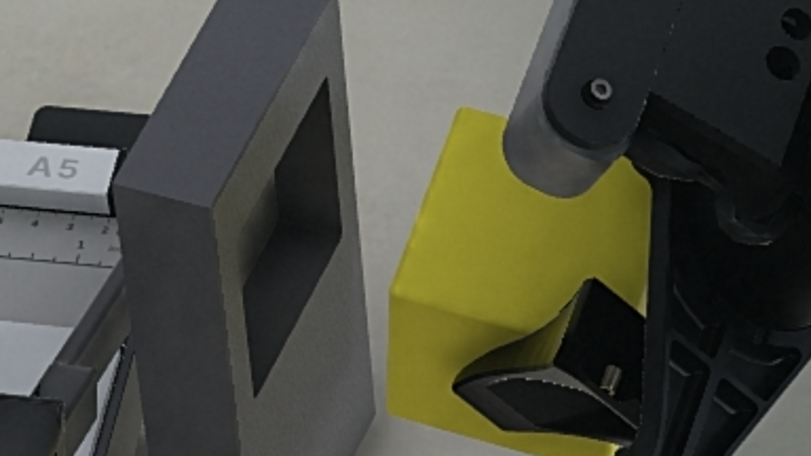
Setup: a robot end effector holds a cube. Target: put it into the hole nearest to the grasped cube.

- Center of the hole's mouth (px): [290, 237]
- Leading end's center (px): [420, 259]
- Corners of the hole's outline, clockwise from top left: [327, 72], [342, 236], [254, 402], [235, 239]
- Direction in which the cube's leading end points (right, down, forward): [-0.95, -0.26, 0.19]
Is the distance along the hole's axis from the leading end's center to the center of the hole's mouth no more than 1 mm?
No
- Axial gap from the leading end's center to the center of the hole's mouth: 33.9 mm
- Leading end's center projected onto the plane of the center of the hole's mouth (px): [299, 229]
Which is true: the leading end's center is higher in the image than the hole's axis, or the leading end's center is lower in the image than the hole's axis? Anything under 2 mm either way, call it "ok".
Higher
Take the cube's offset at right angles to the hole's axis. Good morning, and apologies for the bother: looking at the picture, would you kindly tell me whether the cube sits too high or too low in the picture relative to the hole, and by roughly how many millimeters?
Too high, by 2.8 mm
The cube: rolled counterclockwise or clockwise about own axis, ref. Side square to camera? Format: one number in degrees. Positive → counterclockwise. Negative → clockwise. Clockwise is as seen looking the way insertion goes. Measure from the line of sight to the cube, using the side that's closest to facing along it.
-31
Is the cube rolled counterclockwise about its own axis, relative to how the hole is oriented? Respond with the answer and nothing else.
Yes
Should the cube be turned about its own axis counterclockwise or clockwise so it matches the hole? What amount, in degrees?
Clockwise, 8°
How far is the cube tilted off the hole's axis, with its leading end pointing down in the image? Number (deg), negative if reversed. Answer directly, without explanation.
-1
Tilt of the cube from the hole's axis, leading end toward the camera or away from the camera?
Toward
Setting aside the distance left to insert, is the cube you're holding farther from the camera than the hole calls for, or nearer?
Farther
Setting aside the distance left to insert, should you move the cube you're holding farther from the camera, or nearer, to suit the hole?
Nearer
